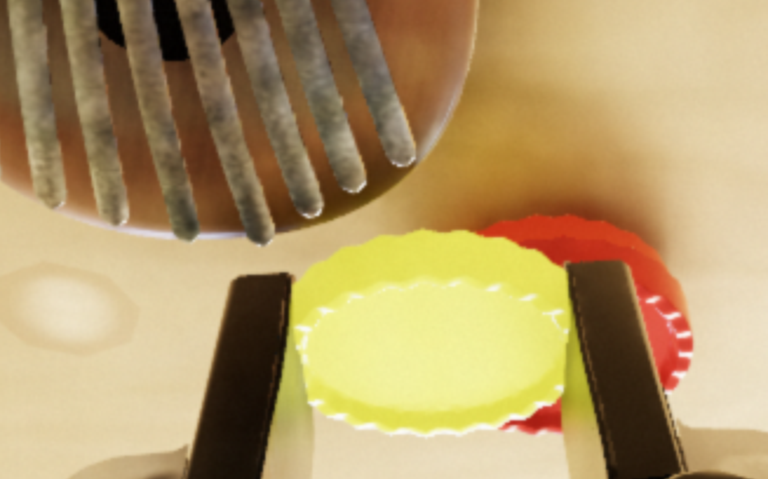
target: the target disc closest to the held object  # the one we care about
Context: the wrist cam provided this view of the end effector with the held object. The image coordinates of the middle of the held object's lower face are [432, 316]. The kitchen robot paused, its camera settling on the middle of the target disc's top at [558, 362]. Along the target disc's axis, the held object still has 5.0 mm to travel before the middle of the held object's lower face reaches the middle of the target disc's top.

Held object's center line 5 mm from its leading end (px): [433, 357]
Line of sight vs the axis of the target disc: 54°
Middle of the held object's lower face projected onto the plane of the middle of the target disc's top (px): [432, 280]
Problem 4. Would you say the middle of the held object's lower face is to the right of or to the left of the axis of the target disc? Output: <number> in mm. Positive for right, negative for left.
-13.8
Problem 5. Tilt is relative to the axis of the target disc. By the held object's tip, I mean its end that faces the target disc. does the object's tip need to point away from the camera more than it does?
yes
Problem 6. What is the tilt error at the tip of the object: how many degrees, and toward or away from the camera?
6° toward the camera
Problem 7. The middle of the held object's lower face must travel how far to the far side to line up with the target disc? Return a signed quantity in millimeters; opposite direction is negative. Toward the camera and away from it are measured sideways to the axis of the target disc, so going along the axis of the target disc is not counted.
15.9
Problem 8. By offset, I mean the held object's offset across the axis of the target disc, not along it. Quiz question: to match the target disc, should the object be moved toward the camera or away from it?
Away from it
